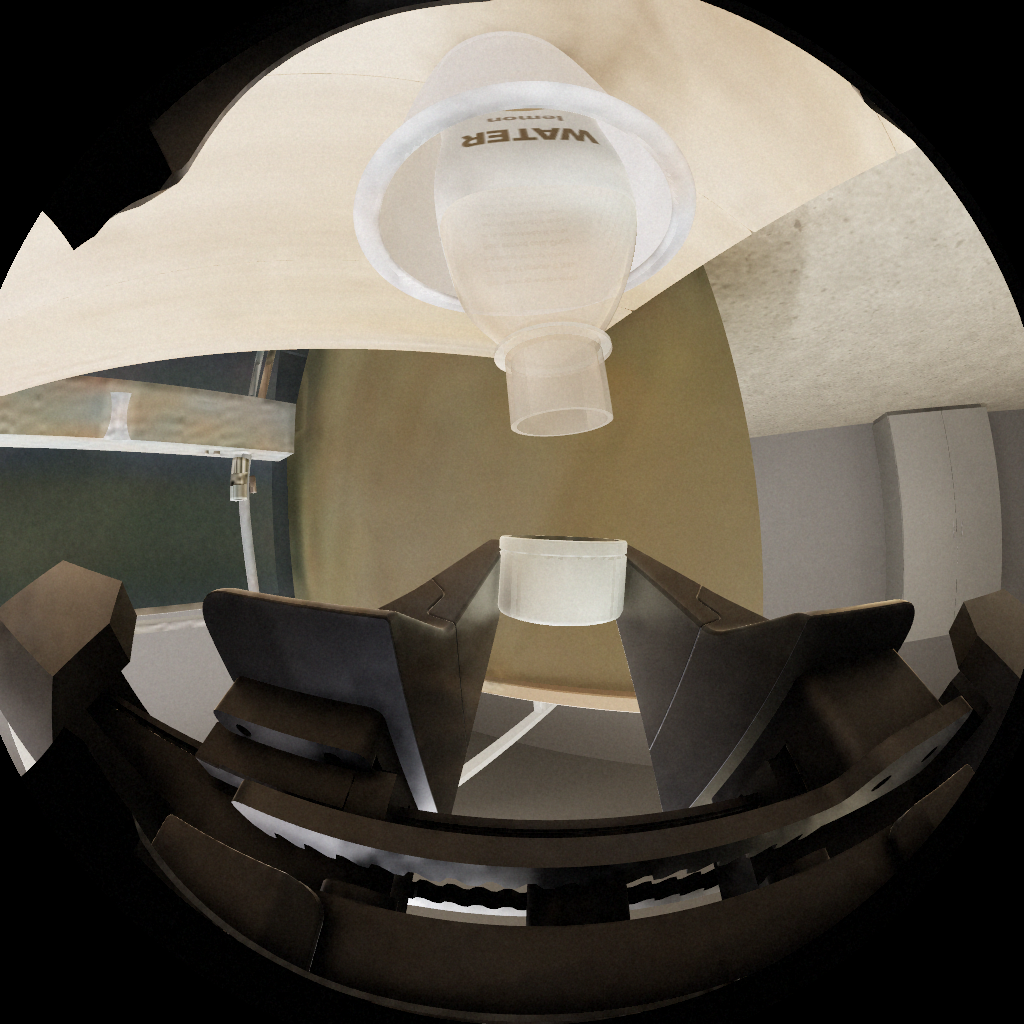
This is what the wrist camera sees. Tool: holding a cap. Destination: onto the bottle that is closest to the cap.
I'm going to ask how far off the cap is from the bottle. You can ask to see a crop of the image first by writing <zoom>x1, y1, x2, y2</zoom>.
<zoom>400, 360, 740, 700</zoom>
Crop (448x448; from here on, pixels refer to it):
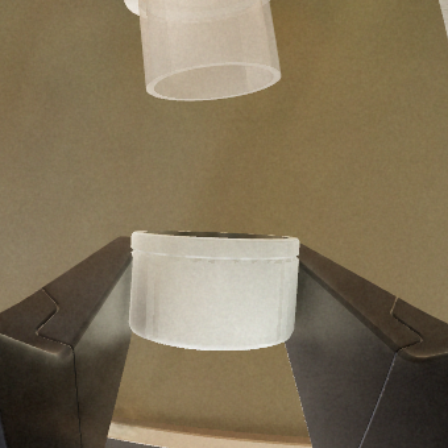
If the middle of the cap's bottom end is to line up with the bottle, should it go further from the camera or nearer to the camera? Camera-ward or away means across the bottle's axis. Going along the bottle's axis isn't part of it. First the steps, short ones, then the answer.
Leading end at [215, 234], bottle at [213, 84]
Gap along the axis ≈ 27.4 mm
Pushed straight on, it lands at [202, 95]
Its miss has a component of 10.6 px further from the camera
Scale that way ≈ 1.34 px/mm
Offset = 10.6 / 1.34 = 7.9 mm
So: nearer
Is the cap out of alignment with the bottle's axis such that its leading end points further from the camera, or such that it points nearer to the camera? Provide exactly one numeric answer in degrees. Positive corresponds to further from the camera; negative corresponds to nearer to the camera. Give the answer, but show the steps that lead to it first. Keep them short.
If it were straight, the cap would be seen about 91° from end-on
It's seen about 92° from end-on
Its rear end leans 92 - 91 = 1° further from the camera, so its leading end points nearer to the camera
So: -1
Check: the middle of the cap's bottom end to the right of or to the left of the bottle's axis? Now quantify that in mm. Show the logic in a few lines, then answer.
Leading end at [215, 234], bottle at [213, 84]
Gap along the axis ≈ 27.4 mm
Pushed straight on, it lands at [202, 95]
Its miss has a component of 12.9 px to the left
Scale that way ≈ 5.24 px/mm
Offset = 12.9 / 5.24 = 2.5 mm
So: left, 2.5 mm
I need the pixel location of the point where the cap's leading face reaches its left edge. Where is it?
[132, 231]
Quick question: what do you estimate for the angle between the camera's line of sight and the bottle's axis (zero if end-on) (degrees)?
75°
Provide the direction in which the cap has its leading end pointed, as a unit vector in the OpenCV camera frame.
[0.04, -1.00, 0.03]
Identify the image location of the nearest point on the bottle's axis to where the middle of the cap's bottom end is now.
[229, 234]
